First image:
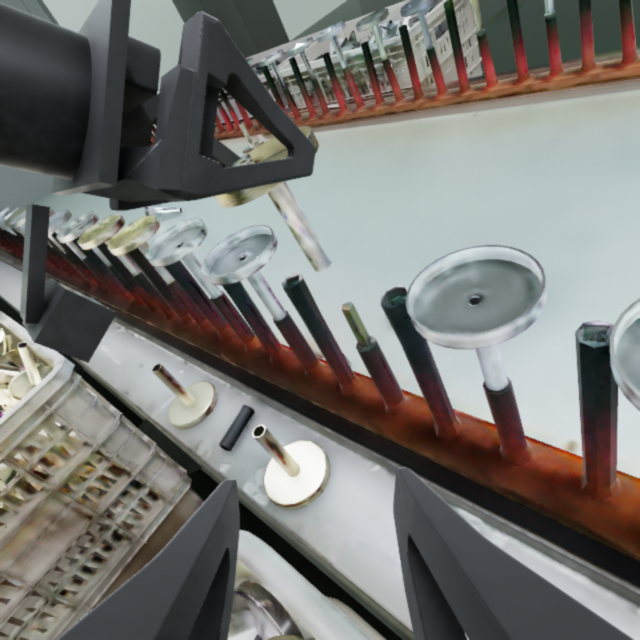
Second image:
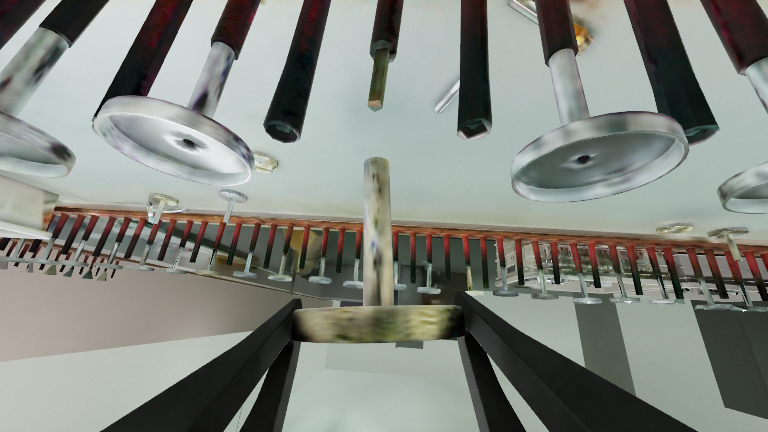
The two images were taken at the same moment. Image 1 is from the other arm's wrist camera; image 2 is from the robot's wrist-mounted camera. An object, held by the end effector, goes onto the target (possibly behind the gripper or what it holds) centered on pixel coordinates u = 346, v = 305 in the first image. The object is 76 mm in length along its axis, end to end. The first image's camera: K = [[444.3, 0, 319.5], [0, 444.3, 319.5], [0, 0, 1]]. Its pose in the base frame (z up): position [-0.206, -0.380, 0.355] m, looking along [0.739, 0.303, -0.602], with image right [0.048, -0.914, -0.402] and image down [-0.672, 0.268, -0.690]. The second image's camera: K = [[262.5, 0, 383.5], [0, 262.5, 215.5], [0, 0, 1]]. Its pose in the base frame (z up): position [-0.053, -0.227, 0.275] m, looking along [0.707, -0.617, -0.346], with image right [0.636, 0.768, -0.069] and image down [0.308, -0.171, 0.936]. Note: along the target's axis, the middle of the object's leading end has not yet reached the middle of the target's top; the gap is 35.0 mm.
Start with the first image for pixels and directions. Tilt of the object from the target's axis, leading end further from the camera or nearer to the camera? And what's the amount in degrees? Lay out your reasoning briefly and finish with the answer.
If it were straight, the object would be seen about 59° from end-on
It's seen about 63° from end-on
Its tail end leans 63 - 59 = 4° further from the camera, so its leading end points nearer to the camera
Answer: 4 degrees nearer
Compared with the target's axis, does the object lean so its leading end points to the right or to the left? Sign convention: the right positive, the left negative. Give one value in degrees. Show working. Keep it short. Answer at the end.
Leading end at (323, 265)
50 mm back along its center line: (283, 199)
If it were straight, that would be at (288, 199)
The difference has a component of 4.6 px to the left
At about 1.74 px/mm, that's 4.6 / 1.74 = 2.6 mm
Its tail end leans asin(2.6 / 50) = 3° that way, so its leading end points to the right
Answer: 3
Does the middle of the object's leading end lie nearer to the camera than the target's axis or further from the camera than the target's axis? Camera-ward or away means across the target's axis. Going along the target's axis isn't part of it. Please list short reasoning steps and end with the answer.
The first image: leading end at (323, 265), target at (346, 305)
The second image: leading end at (376, 163), target at (375, 106)
Let g be the gap along the axis, d the offset away from the first image's camera, and s the offset to the right in the first image
s ≈ -1.7 mm
In the first image it looks 29.7 mm out along the axis: 0.8 g + 0.6 d = 29.7
In the second image it looks 3.5 mm across the axis (right is positive): 0.89 d - 0.45 s = 3.5
Solving: g = 34.8 mm, d = 3.1 mm
Answer: Further
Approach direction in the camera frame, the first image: [0.40, 0.69, 0.60]
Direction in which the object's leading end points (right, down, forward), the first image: [0.46, 0.70, 0.54]
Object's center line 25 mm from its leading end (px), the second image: (377, 211)
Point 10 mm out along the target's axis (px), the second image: (373, 121)
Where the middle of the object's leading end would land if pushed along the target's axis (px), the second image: (381, 107)
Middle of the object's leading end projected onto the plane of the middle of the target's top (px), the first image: (343, 304)
